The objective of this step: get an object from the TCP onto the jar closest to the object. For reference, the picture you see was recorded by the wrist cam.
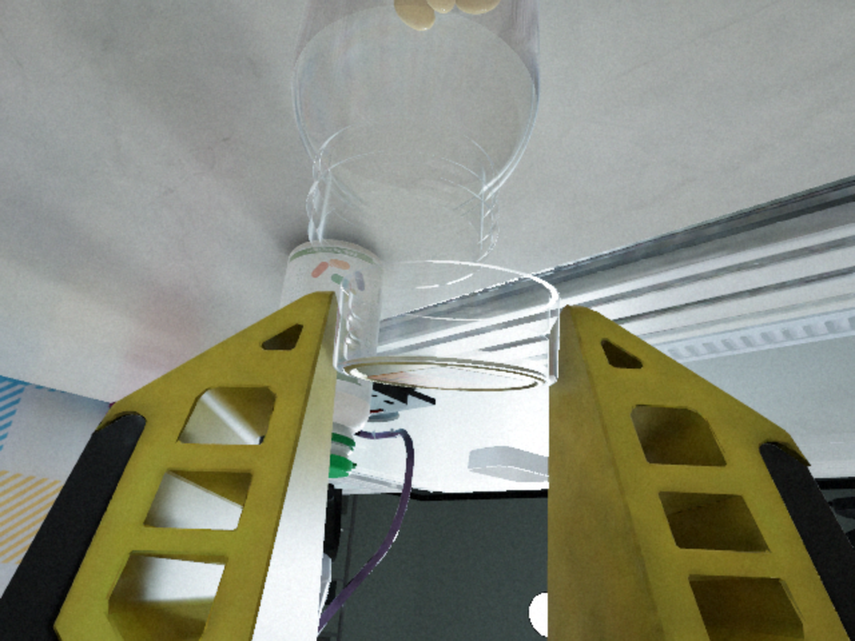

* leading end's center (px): (449, 295)
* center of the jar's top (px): (400, 246)
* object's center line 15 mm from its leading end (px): (443, 378)
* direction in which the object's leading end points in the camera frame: [0.07, -0.97, 0.22]
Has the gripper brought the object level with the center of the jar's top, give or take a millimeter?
no
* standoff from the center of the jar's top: 7.9 mm
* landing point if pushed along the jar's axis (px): (451, 257)
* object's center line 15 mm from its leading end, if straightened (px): (444, 374)
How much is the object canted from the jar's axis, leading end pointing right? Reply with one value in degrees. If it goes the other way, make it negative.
-0.5
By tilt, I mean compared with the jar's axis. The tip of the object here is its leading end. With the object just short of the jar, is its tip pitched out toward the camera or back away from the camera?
Out toward the camera
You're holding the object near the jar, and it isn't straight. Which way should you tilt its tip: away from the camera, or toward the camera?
away
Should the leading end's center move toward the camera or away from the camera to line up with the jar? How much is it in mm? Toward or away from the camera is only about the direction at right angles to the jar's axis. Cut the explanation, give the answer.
toward, 2.1 mm
